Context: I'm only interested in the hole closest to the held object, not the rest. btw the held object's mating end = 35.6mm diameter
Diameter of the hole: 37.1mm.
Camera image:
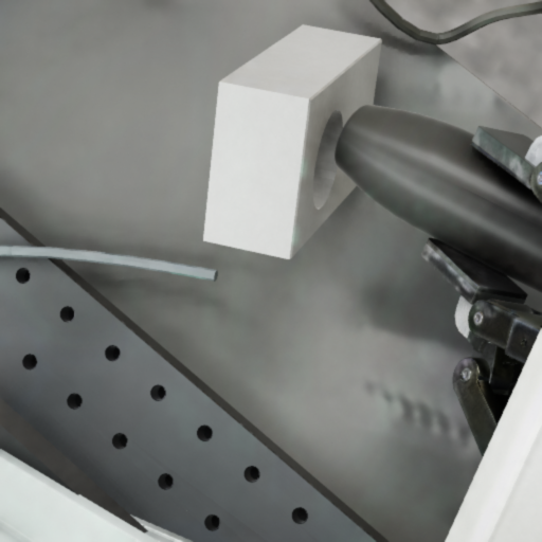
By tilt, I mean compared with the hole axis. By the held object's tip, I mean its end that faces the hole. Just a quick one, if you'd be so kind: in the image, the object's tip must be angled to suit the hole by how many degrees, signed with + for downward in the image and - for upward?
+14.4°
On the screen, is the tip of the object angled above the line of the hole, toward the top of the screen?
Yes
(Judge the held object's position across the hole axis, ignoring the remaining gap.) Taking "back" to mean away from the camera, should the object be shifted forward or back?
back
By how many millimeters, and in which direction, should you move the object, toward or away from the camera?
5 mm away from the camera
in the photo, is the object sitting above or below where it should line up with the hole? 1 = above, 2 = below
1
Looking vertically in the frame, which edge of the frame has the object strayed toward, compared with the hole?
The top edge
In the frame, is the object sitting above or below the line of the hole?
Above
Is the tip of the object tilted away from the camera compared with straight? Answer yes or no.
yes
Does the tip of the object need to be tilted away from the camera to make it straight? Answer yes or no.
no
